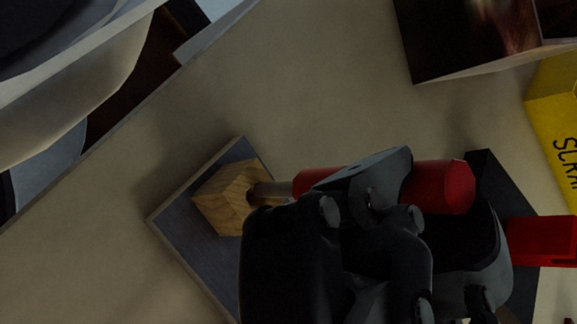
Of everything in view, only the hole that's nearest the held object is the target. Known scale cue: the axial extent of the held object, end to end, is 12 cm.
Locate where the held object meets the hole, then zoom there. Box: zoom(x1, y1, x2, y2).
zoom(210, 150, 310, 250)
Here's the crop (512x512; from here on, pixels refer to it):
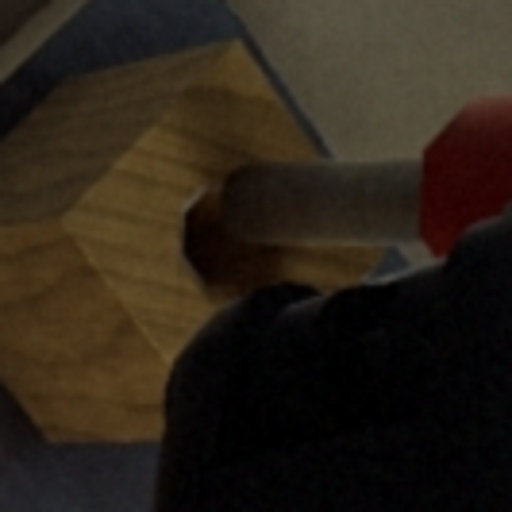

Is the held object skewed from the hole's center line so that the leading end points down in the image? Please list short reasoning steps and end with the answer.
Leading end at (251, 203)
30 mm back along its center line: (425, 200)
If it were straight, that would be at (439, 176)
The difference has a component of 22.3 px down in the image
At about 10.57 px/mm, that's 22.3 / 10.57 = 2.1 mm
Its rear end leans asin(2.1 / 30) = 4° that way, so its leading end points up in the image
Answer: no

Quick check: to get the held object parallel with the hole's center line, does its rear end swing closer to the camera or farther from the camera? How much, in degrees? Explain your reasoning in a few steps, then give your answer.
If it were straight, the held object would be seen about 37° from end-on
It's seen about 33° from end-on
Its rear end leans 37 - 33 = 4° closer to the camera, so its leading end points farther from the camera
Answer: farther, 4 degrees

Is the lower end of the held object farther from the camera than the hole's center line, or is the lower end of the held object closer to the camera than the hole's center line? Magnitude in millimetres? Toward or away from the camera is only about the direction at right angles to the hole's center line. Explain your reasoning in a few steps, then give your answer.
Leading end at (251, 203), hole at (233, 236)
Gap along the axis ≈ 1.0 mm
Pushed straight in, it lands at (245, 203)
Its miss has a component of 16.4 px farther from the camera
Scale that way ≈ 7.69 px/mm
Offset = 16.4 / 7.69 = 2.1 mm
Answer: farther, 2.1 mm
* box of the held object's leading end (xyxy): [217, 162, 284, 243]
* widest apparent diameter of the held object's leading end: 81 px
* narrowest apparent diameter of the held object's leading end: 67 px
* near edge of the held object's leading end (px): (216, 207)
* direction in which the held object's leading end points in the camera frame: [-0.60, 0.06, 0.80]
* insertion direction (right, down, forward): [-0.64, 0.13, 0.75]
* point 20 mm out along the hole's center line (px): (354, 221)
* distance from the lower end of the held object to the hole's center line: 3.8 mm
